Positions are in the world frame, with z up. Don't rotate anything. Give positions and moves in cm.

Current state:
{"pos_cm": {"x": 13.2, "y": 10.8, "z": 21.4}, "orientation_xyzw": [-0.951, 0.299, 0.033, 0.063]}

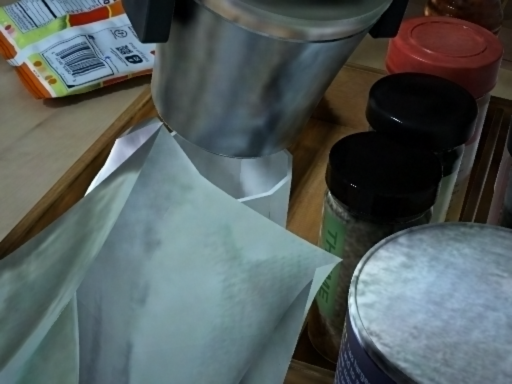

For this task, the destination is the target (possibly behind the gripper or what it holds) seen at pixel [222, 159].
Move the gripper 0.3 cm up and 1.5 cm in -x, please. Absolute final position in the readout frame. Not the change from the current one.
{"x": 11.7, "y": 10.8, "z": 21.7}
